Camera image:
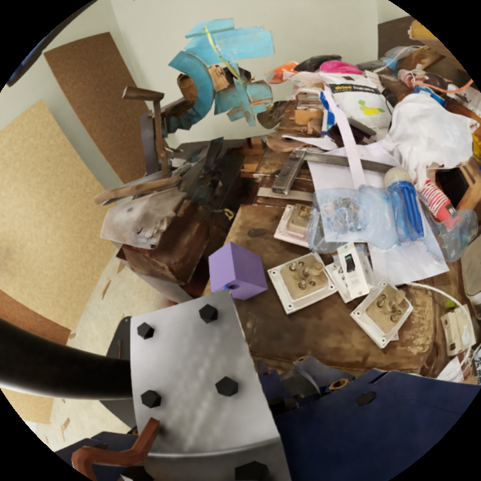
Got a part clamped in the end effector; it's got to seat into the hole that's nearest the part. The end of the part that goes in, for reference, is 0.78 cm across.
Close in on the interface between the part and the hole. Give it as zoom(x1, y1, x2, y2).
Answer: zoom(160, 240, 260, 340)
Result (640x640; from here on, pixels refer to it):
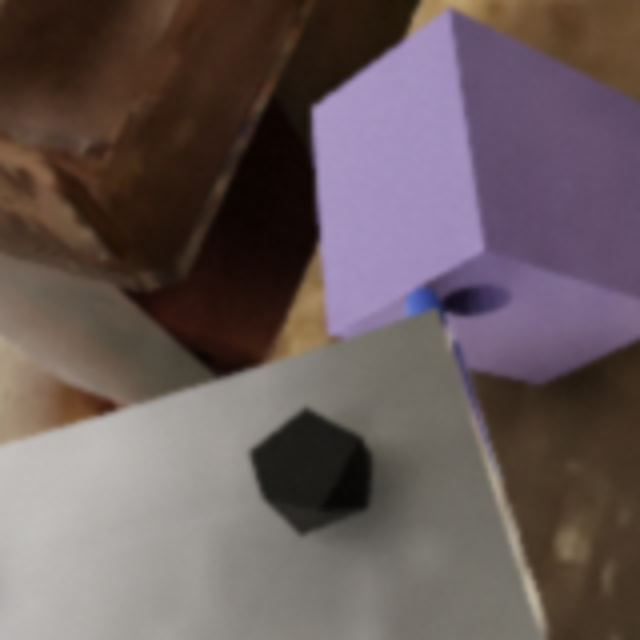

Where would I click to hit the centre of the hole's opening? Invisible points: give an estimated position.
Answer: (476, 300)

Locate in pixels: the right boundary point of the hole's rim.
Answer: (512, 296)

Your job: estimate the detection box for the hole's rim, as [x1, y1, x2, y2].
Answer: [439, 285, 511, 315]

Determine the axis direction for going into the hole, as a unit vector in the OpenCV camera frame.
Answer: [-0.14, -0.79, 0.60]

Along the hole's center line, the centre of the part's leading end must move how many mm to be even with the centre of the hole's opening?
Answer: 1.8 mm

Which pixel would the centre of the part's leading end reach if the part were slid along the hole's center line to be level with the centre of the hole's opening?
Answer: (419, 285)

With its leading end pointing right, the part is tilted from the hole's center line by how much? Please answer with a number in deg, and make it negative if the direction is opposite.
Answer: -7

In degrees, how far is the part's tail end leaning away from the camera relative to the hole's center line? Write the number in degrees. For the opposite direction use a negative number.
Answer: -12

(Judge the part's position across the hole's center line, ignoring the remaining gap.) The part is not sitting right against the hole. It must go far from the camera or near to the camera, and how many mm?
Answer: Far from the camera, by 9.0 mm.

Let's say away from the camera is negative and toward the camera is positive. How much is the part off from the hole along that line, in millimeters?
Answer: +9.0 mm

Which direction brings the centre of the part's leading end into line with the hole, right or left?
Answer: right

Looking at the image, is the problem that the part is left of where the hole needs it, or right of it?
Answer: It's left of it.

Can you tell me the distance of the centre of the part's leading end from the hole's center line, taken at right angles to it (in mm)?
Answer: 12.8 mm
